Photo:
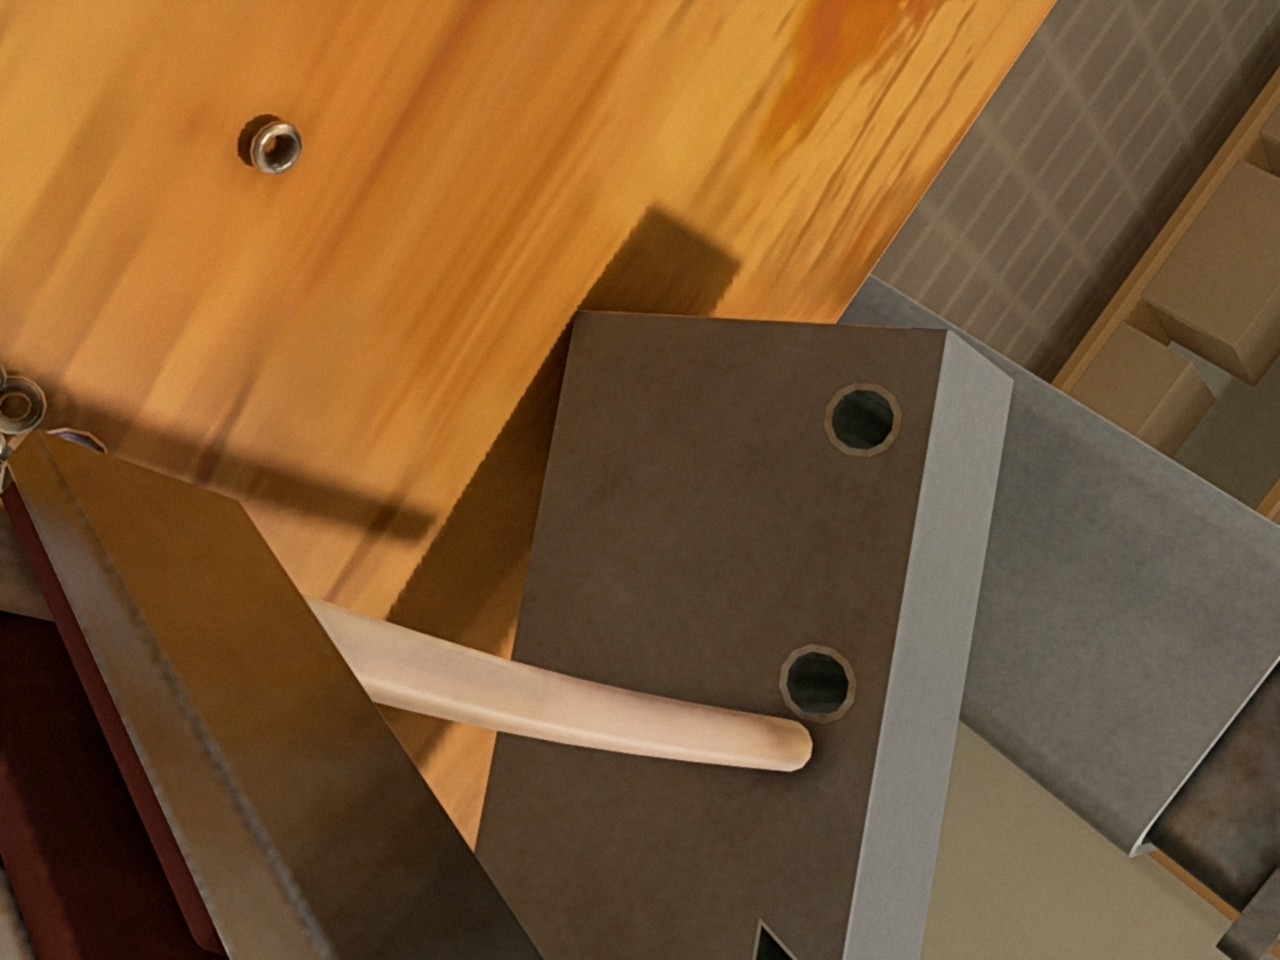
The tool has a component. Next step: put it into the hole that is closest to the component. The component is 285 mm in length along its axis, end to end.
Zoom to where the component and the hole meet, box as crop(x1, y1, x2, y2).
crop(660, 600, 940, 880)
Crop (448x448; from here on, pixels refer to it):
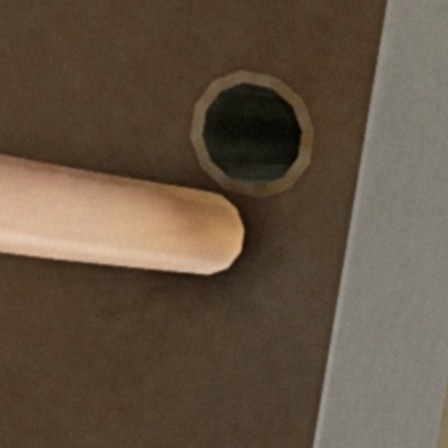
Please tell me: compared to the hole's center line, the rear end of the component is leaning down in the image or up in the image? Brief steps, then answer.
Leading end at [206, 232]
30 mm back along its center line: [79, 216]
If it were straight, that would be at [73, 232]
The difference has a component of 16.7 px up in the image
At about 10.65 px/mm, that's 16.7 / 10.65 = 1.6 mm
Its rear end leans asin(1.6 / 30) = 3° that way, so its leading end points down in the image
Answer: up
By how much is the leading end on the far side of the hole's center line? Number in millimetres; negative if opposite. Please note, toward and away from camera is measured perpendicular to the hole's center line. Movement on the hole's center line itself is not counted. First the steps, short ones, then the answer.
Leading end at [206, 232], hole at [251, 133]
Gap along the axis ≈ 3.9 mm
Pushed straight in, it lands at [221, 232]
Its miss has a component of 27.5 px away from the camera
Scale that way ≈ 8.47 px/mm
Offset = 27.5 / 8.47 = 3.2 mm
Answer: 3.2
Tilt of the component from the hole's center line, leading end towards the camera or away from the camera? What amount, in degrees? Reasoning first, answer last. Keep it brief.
Leading end at [206, 232]
30 mm back along its center line: [79, 216]
If it were straight, that would be at [73, 232]
The difference has a component of 4.5 px towards the camera
At about 9.24 px/mm, that's 4.5 / 9.24 = 0.5 mm
Its rear end leans asin(0.5 / 30) = 1° that way, so its leading end points away from the camera
Answer: away, 1°
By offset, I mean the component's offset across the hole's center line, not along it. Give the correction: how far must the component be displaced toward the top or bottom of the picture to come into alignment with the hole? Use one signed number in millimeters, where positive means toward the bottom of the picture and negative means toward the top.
-10.7 mm
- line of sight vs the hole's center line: 24°
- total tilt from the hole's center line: 3°
